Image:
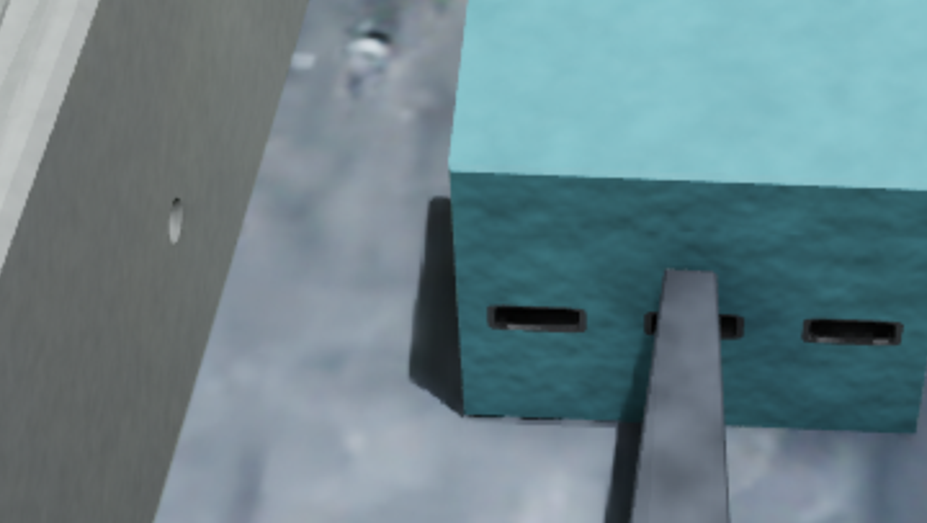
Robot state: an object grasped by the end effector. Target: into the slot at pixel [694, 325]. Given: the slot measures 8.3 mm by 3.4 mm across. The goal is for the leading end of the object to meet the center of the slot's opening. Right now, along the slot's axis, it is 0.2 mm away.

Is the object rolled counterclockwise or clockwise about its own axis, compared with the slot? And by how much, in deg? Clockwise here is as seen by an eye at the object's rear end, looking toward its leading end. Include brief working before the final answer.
Across its leading end, its midline runs from (662, 270) to (717, 273)
Matched to the slot, that would run from (662, 270) to (717, 273)
So it's rolled about 0°
Answer: 0 degrees
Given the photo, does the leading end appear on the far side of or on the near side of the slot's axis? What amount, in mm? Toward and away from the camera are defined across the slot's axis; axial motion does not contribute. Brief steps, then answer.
Leading end at (690, 271), slot at (694, 325)
Gap along the axis ≈ 0.2 mm
Pushed straight in, it lands at (690, 270)
Its miss has a component of 55.4 px to the near side
Scale that way ≈ 6.46 px/mm
Offset = 55.4 / 6.46 = 8.6 mm
Answer: Near side, 8.6 mm
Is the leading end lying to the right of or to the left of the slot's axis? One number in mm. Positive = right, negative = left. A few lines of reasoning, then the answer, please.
Leading end at (690, 271), slot at (694, 325)
Gap along the axis ≈ 0.2 mm
Pushed straight in, it lands at (690, 270)
Its miss has a component of 5.2 px left
Scale that way ≈ 10.45 px/mm
Offset = 5.2 / 10.45 = 0.5 mm
Answer: -0.5
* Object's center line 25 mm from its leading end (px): (681, 500)
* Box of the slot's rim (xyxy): [650, 312, 737, 338]
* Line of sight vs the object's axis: 53 degrees
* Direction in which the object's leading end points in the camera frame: [0.07, -0.74, 0.67]
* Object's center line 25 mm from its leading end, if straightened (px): (683, 496)
